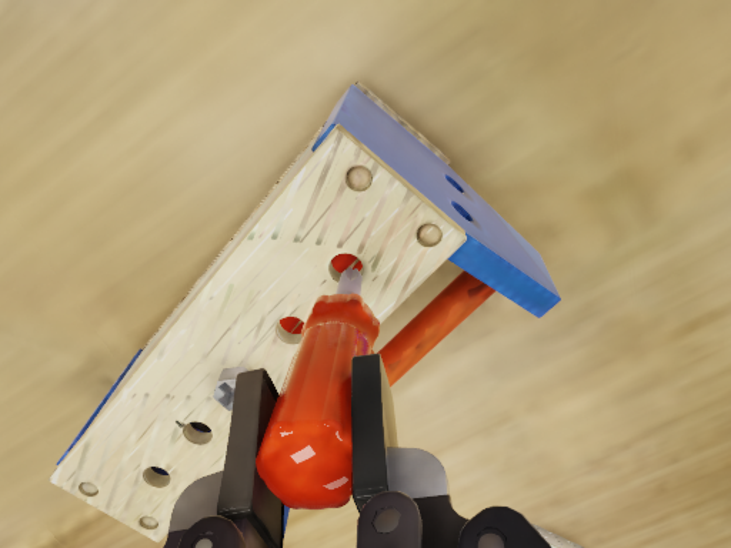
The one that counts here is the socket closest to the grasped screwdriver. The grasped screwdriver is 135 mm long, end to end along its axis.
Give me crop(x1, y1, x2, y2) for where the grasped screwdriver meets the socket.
crop(290, 200, 440, 350)
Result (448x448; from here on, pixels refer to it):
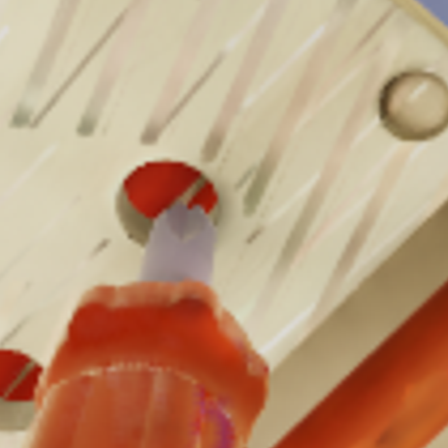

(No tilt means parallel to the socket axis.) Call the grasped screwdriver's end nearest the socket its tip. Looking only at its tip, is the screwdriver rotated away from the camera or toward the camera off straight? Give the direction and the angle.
Away from the camera, 7°

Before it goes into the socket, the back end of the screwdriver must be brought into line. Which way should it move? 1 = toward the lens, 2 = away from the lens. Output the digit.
2
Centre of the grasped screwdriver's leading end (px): x=187, y=217
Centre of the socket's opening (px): x=167, y=207
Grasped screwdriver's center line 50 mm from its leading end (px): x=160, y=356
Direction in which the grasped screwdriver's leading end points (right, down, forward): [0.04, -0.32, 0.94]
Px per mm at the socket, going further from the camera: 6.3
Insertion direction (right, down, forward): [0.06, -0.44, 0.90]
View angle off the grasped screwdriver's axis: 19°
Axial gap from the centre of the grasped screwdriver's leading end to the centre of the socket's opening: 2 mm
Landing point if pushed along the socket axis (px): x=188, y=210
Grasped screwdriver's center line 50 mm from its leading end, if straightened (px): x=155, y=403
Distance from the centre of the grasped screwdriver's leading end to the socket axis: 3 mm
